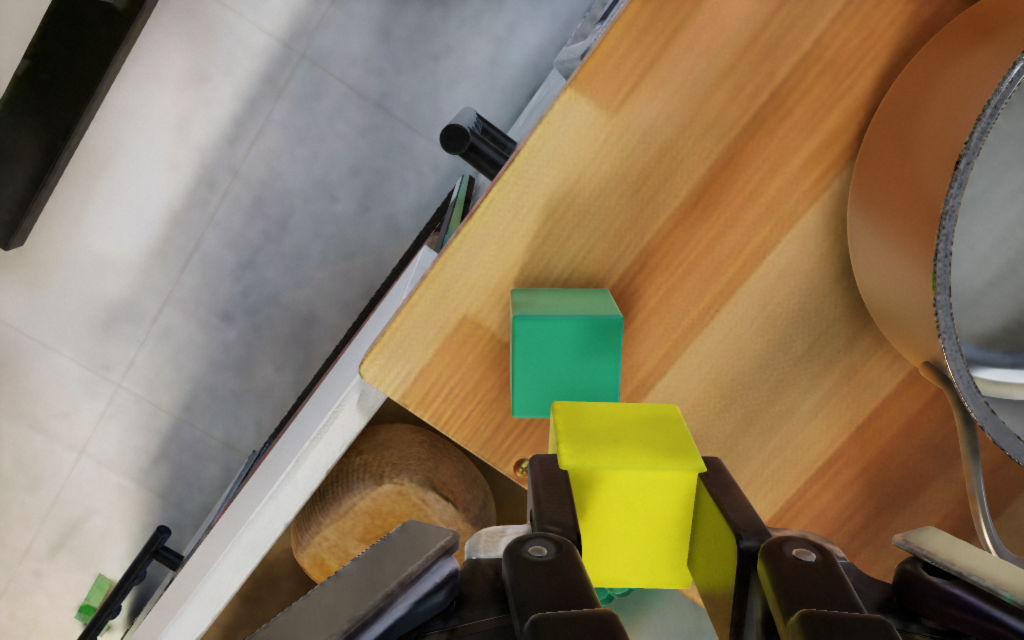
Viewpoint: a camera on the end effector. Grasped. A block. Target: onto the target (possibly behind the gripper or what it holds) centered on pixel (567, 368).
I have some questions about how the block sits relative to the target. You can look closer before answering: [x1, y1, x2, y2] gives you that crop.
[450, 220, 770, 540]
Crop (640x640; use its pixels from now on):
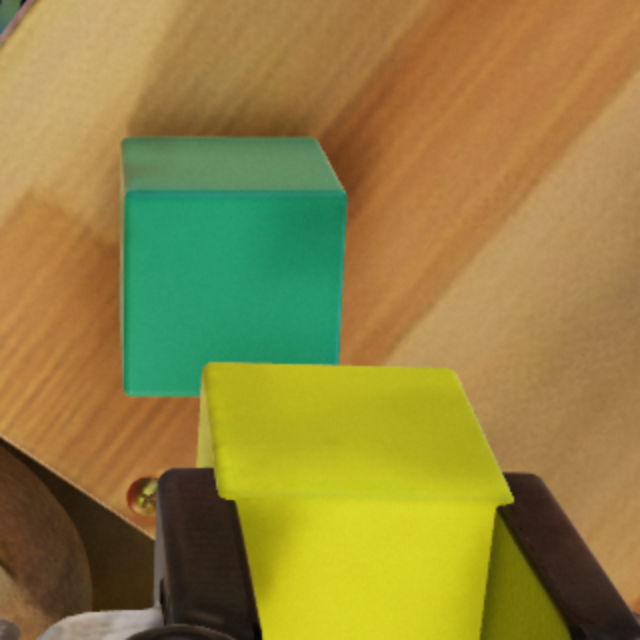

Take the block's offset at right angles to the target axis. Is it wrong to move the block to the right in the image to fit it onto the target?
Yes

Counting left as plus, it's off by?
-4 mm

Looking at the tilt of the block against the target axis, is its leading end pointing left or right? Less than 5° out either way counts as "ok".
ok

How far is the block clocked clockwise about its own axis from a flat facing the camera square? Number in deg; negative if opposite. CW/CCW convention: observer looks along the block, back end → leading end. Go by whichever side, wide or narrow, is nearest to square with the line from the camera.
17

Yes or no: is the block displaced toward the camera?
No

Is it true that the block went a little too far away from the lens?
Yes

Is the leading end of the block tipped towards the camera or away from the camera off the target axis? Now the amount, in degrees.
3° towards

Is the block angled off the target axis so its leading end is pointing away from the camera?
no
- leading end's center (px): (319, 473)
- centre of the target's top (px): (234, 297)
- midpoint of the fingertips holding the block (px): (346, 543)
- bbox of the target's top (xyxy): [124, 193, 348, 398]
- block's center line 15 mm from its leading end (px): (337, 543)
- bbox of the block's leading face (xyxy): [189, 358, 456, 582]
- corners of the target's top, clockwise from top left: (126, 193), (348, 193), (338, 397), (124, 398)
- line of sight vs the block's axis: 31°
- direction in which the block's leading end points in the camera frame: [-0.01, -0.35, 0.94]
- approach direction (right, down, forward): [-0.02, -0.29, 0.96]

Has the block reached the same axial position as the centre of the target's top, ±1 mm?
no
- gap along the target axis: 29 mm
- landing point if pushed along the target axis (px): (290, 376)
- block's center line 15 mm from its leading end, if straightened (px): (338, 536)
